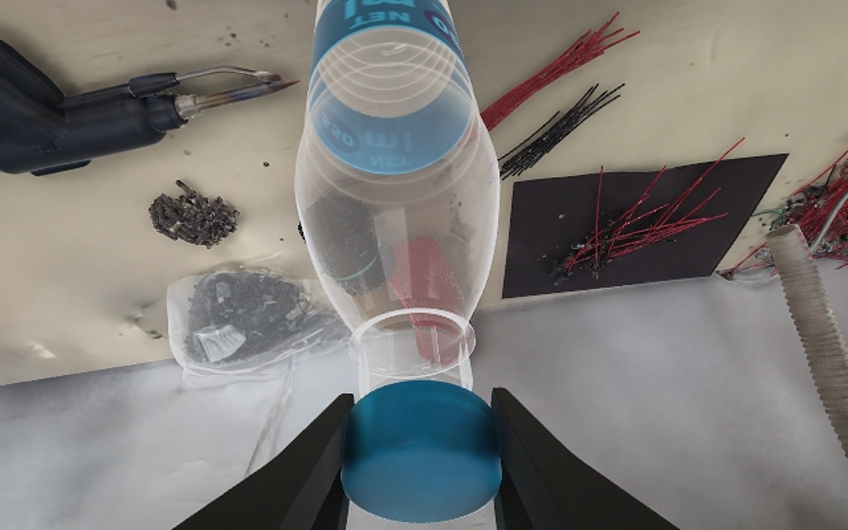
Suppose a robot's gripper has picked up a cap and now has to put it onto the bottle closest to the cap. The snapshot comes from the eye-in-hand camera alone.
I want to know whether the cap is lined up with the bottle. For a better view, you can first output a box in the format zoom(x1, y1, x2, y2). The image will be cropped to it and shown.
zoom(270, 300, 500, 530)
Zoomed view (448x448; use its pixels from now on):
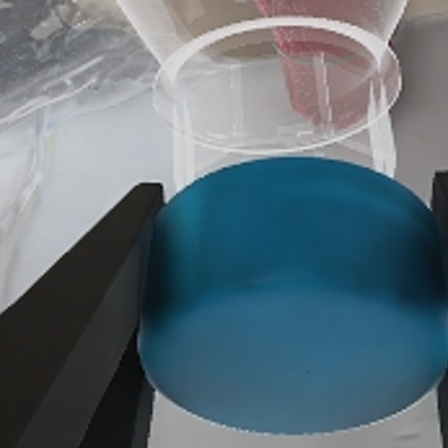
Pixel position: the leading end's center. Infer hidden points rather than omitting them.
(295, 246)
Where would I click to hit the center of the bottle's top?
(286, 187)
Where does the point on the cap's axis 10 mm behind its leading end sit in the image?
(295, 329)
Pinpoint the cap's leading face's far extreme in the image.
(299, 323)
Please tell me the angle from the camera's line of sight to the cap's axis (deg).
56.1°
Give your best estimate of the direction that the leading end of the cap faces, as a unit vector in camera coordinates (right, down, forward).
[-0.01, -0.61, 0.79]
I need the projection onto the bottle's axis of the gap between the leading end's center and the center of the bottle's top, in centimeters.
0.68 cm
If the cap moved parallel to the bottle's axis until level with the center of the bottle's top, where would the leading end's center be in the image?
(289, 190)
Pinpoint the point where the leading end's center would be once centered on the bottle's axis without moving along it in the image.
(291, 244)
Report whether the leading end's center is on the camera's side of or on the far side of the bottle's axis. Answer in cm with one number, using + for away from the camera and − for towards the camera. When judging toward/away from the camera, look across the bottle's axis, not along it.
0.07
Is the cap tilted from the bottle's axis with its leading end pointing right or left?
right
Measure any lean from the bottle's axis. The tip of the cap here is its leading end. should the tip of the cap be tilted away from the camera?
no
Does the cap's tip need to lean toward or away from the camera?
It needs to lean toward the camera.
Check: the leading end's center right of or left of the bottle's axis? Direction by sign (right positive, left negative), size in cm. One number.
0.04
